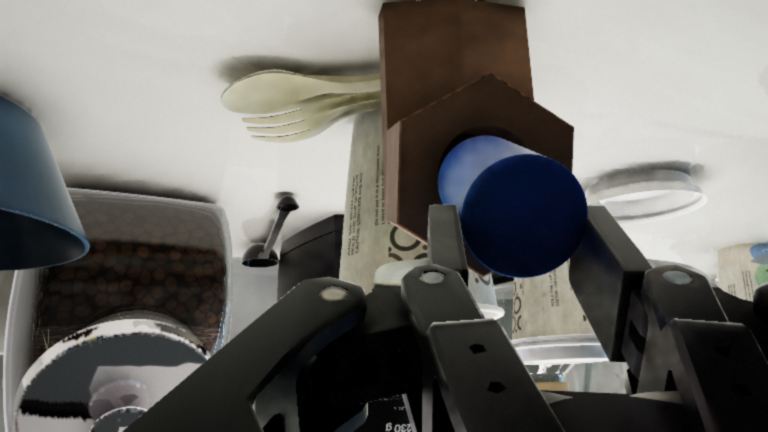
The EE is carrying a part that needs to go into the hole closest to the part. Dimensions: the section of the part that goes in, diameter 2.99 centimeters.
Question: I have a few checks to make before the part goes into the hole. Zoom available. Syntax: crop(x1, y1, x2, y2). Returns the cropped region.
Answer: crop(380, 80, 590, 290)
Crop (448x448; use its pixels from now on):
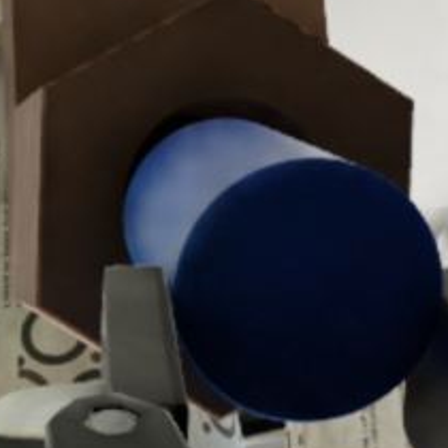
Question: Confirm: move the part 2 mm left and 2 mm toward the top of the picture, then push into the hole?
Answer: No. That move goes the wrong way. Tilt the part's rear end 5.2° right and 8.8° toward the top of the picture, pivoting on its leading end. Shift the part 2 mm right and 2 mm toward the top of the picture. Then guide it straight in.
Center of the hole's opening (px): (228, 203)
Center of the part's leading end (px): (221, 217)
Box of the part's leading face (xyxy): [123, 118, 320, 314]
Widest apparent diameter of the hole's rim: 211 px
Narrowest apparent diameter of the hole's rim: 206 px
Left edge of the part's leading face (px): (123, 216)
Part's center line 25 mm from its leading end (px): (251, 243)
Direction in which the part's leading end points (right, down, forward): [-0.01, -0.19, 0.98]
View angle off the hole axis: 14.7°
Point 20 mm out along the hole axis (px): (264, 200)
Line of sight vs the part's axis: 12.1°
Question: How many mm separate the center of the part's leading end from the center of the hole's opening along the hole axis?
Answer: Hard to tell from nearly end-on: roughly 0 to 16 mm. A look from the side would help.
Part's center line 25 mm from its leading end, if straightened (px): (269, 215)
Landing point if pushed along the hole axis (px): (213, 217)
